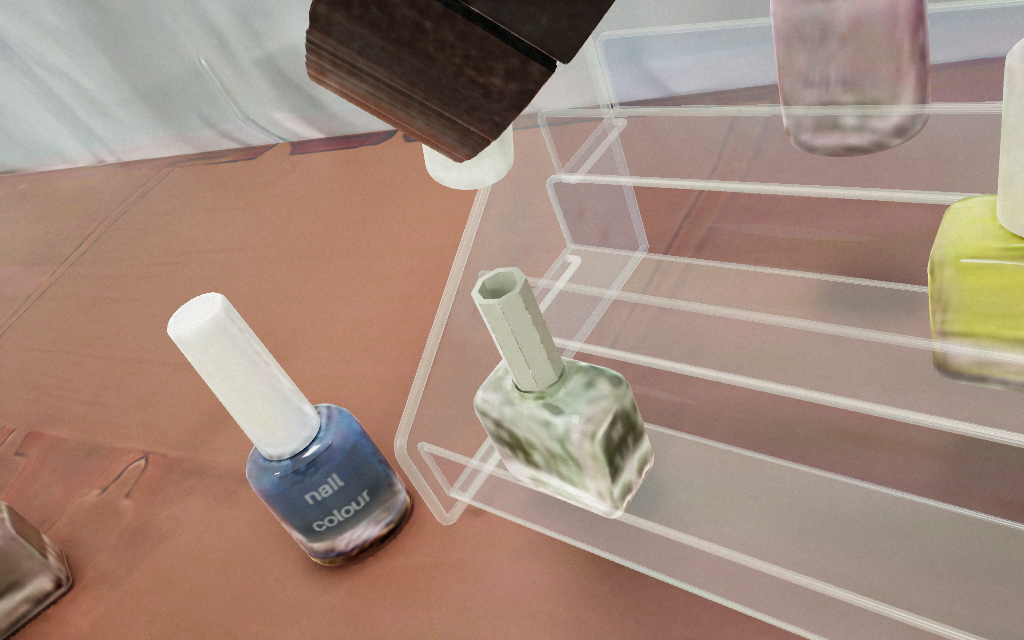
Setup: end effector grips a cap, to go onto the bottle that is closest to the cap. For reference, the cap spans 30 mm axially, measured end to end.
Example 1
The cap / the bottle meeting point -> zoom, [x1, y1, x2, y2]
[390, 70, 700, 380]
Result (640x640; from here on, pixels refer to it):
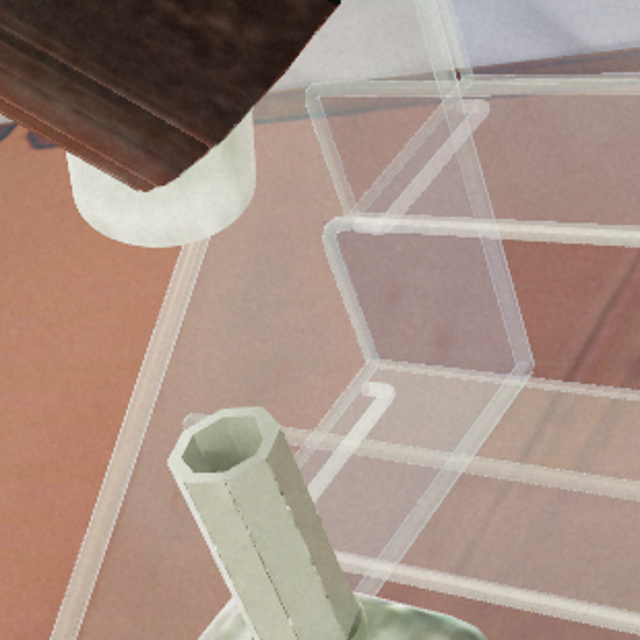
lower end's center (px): [164, 182]
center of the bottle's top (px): [223, 444]
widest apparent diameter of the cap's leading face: 183 px
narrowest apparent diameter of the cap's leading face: 124 px
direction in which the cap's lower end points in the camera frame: [0.04, 0.59, 0.80]
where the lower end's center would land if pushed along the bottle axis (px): [276, 442]
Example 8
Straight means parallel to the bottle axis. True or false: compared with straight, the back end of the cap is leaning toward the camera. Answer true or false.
true
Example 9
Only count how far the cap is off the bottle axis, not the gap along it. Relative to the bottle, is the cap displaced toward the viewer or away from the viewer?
Toward the viewer
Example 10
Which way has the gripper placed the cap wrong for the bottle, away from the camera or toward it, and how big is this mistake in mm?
Toward the camera, 3.6 mm.
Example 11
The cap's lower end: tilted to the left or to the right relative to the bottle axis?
left
